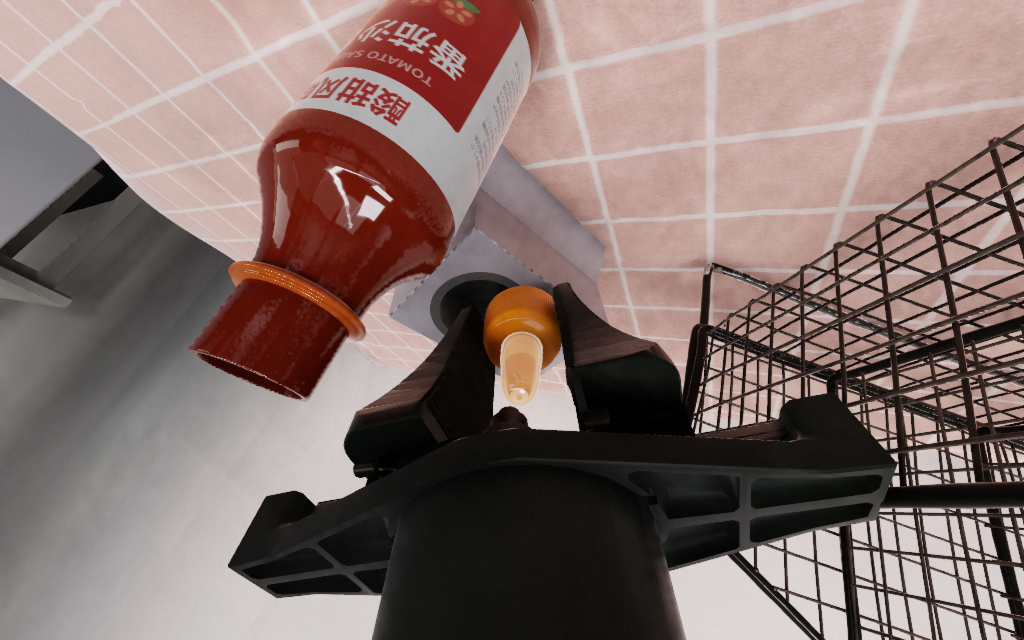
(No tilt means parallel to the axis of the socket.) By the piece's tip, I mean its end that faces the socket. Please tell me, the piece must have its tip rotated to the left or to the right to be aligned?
To the left.
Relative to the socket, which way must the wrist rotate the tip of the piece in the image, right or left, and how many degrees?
Left, 4 degrees
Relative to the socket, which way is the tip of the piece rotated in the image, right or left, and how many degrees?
Right, 4 degrees
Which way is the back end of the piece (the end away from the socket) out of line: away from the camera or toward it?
Toward it
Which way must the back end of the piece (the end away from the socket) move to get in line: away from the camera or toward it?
Away from the camera
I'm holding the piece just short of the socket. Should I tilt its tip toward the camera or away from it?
Toward the camera.
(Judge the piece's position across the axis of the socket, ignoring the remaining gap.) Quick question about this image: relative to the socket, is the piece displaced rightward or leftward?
It's displaced rightward.
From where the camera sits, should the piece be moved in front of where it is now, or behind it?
behind
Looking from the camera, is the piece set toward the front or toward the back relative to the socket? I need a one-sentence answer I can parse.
It is set toward the front.
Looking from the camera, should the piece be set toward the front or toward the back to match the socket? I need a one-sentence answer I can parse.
It should be set toward the back.
